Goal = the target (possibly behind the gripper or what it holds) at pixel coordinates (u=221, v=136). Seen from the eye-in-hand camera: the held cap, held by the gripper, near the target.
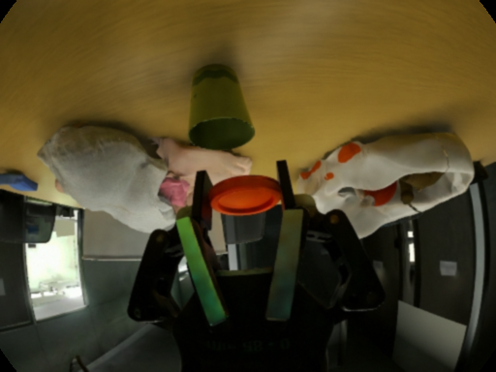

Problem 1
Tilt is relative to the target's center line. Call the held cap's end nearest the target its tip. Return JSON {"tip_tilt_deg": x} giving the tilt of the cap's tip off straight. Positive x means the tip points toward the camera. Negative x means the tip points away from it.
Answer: {"tip_tilt_deg": -14}
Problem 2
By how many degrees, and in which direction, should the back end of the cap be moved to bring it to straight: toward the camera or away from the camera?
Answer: 14°, away from the camera
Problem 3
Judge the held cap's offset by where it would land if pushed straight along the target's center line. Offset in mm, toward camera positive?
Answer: -20.0 mm
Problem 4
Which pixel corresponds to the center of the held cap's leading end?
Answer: (245, 193)
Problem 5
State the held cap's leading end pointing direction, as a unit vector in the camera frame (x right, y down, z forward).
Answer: [-0.10, -0.88, 0.46]
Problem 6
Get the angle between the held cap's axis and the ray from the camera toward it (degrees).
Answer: 65 degrees
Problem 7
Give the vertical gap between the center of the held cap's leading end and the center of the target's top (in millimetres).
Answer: 35.4 mm
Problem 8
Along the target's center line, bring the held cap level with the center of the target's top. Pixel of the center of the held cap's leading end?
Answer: (241, 147)
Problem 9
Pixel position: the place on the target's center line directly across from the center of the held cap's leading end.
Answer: (223, 188)
